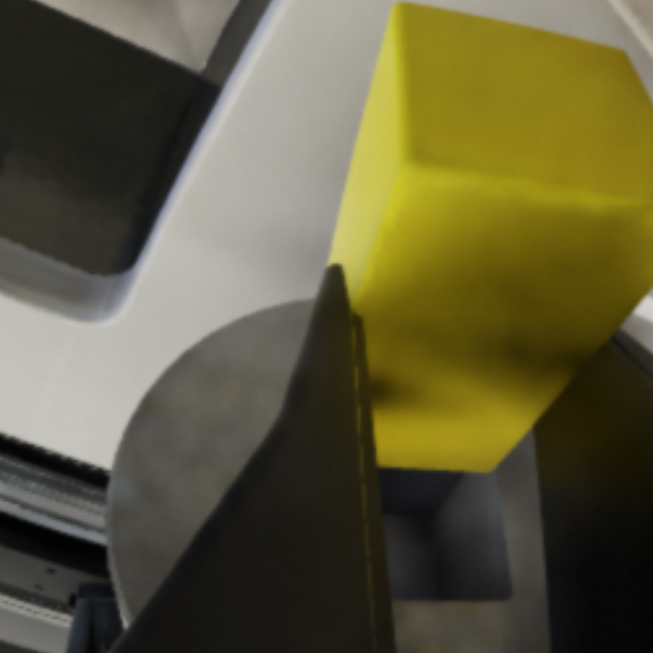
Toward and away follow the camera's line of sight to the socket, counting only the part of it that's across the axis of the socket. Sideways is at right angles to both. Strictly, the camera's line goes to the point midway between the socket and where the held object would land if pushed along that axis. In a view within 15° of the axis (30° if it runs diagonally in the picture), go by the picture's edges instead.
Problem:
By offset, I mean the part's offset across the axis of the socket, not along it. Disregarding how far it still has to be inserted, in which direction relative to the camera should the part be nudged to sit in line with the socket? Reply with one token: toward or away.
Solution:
toward

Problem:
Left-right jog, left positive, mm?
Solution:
-11.1 mm

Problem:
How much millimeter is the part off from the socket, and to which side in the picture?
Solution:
11.1 mm to the left

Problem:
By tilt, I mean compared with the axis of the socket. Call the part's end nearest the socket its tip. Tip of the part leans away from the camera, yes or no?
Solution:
Yes

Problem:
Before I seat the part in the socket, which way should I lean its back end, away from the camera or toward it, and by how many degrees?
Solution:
Away from the camera, by 8 degrees.

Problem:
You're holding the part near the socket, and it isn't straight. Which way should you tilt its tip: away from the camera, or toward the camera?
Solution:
toward
